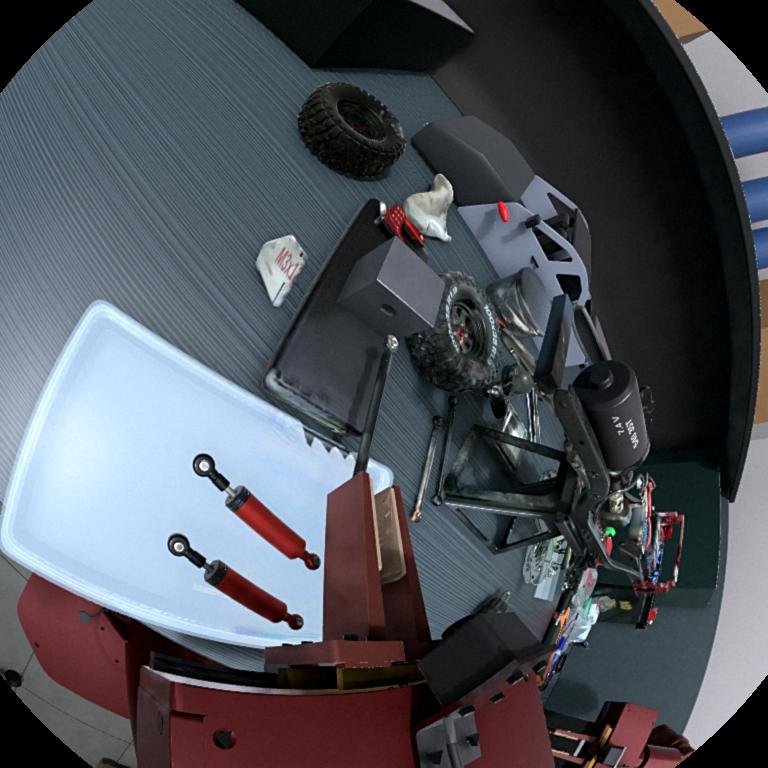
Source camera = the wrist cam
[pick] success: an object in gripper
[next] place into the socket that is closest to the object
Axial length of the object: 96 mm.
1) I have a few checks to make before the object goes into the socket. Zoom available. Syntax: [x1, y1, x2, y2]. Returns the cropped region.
[310, 280, 450, 420]
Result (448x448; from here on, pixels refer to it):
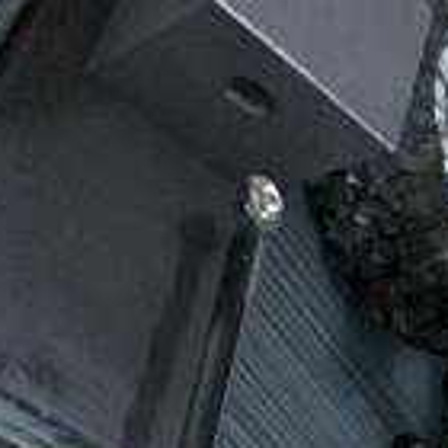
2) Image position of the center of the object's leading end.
(260, 183)
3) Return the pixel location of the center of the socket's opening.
(250, 96)
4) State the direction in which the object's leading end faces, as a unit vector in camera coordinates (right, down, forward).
[0.19, -0.85, 0.49]
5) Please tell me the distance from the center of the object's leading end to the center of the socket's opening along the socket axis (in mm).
15.8 mm
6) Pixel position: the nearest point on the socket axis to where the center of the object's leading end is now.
(225, 166)
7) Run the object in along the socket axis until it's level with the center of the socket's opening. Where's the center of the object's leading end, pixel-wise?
(285, 112)
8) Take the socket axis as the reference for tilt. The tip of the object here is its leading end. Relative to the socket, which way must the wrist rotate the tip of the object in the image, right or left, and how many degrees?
Right, 4 degrees
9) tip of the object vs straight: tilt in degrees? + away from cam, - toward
+7°
